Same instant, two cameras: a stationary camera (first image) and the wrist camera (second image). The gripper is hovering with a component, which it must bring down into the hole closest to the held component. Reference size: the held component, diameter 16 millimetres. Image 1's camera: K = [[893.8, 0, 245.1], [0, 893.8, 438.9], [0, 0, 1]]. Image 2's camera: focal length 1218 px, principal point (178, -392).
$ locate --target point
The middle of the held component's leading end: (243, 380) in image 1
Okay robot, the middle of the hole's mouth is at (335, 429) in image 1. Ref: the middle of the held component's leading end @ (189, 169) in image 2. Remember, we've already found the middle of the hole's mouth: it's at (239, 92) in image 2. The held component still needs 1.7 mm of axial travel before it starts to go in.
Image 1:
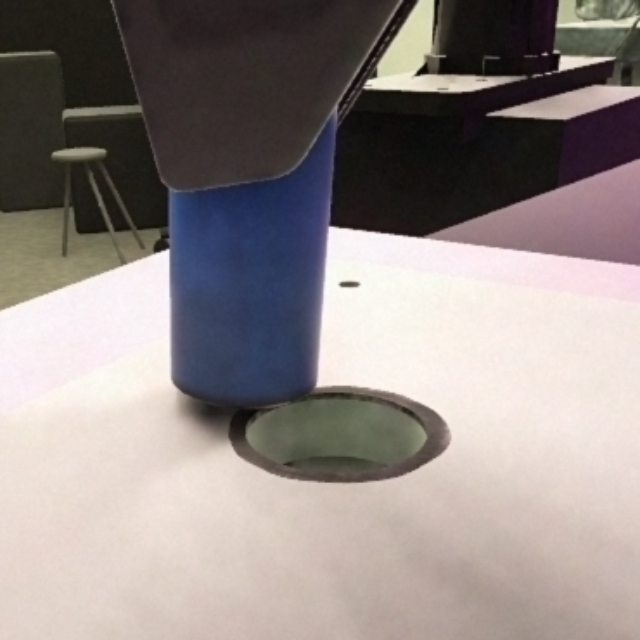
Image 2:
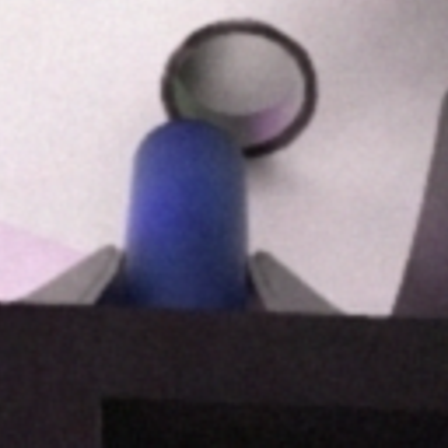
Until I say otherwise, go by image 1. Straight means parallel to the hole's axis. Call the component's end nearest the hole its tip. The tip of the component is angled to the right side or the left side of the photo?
It is angled to the left side.

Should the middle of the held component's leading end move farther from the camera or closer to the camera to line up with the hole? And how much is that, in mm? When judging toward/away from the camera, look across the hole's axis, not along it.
Closer, 8.8 mm

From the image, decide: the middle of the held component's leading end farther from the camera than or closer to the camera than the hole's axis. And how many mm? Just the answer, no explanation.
Farther, 8.8 mm

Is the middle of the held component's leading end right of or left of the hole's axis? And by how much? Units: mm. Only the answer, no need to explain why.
Left, 9.5 mm

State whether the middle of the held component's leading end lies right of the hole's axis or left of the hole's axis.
Left

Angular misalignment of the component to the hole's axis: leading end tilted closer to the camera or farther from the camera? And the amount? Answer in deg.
0°
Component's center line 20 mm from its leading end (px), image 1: (250, 193)
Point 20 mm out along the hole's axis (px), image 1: (338, 230)
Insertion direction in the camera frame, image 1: [0.03, 0.89, 0.45]
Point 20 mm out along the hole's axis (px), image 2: (245, 190)
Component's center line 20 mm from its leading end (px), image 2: (185, 268)
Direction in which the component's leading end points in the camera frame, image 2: [0.03, -0.16, 0.99]
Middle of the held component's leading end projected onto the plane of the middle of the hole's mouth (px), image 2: (189, 160)
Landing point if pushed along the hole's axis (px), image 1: (244, 395)

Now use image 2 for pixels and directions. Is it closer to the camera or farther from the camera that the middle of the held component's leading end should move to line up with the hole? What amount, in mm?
Closer, 10.7 mm

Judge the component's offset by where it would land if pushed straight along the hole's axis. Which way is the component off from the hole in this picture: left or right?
left

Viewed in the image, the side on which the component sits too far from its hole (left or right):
Left
